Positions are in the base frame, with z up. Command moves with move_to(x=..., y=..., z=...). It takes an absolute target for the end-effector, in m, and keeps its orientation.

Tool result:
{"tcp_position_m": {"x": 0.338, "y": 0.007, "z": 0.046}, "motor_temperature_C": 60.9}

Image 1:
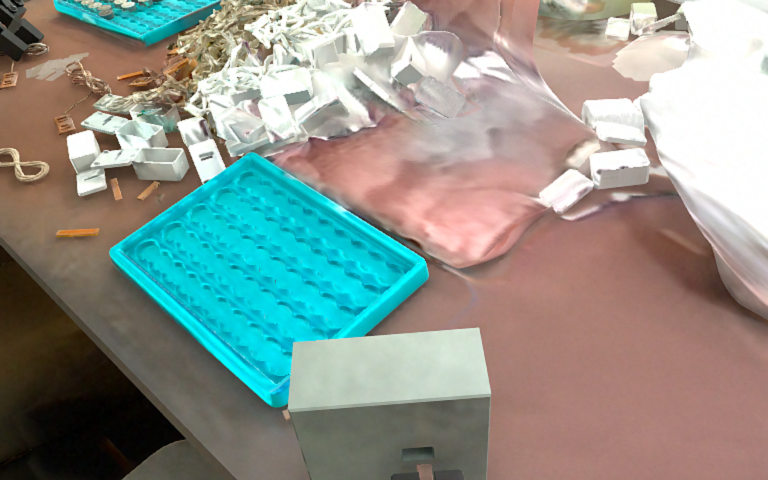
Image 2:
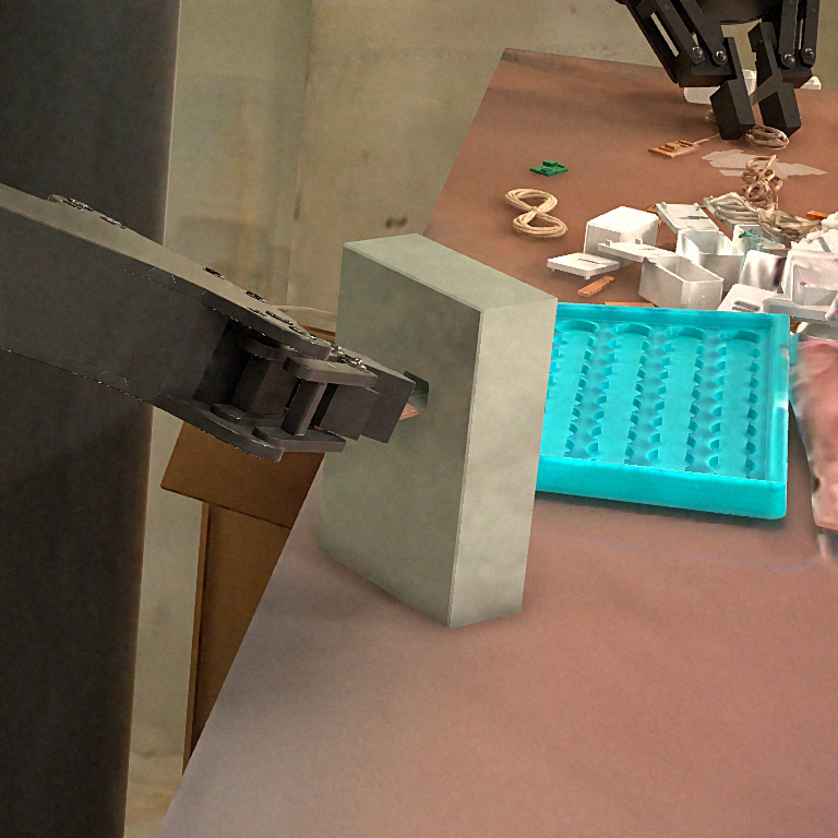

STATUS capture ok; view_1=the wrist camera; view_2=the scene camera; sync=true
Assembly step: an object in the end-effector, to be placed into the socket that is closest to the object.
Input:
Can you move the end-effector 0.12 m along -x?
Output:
move_to(x=0.218, y=0.007, z=0.046)
